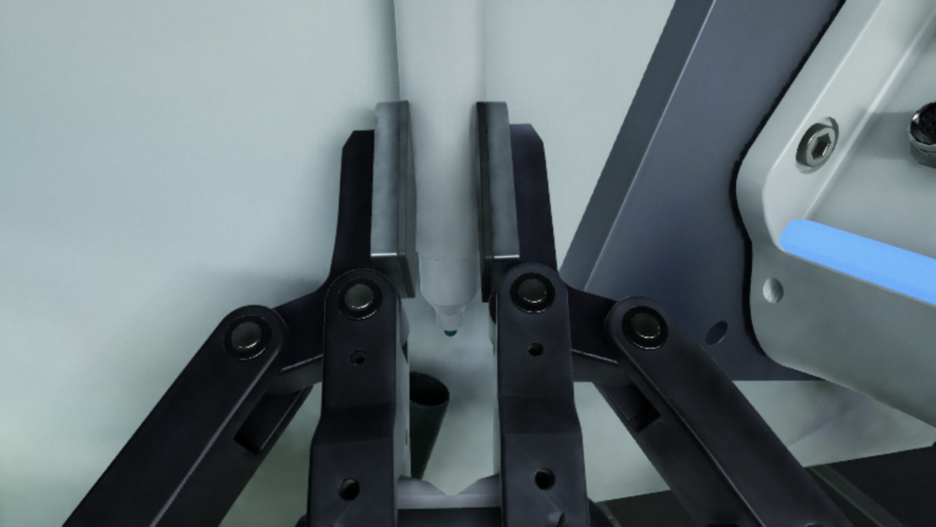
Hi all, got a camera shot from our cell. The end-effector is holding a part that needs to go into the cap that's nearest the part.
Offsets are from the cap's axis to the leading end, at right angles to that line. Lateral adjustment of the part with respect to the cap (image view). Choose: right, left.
Left

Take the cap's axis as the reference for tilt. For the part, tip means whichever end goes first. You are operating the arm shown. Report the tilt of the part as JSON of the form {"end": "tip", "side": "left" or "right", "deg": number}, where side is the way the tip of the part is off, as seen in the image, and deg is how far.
{"end": "tip", "side": "right", "deg": 15.8}

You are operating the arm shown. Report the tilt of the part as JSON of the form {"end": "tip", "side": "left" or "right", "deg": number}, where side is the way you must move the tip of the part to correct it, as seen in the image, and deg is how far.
{"end": "tip", "side": "left", "deg": 15.8}

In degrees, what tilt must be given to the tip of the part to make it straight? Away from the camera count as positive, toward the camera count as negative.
-15.9°

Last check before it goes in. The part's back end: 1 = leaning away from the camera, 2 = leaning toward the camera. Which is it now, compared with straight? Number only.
2

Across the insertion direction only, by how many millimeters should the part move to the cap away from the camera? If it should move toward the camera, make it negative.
-2.6 mm

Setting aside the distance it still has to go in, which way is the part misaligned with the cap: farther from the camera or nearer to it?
Farther
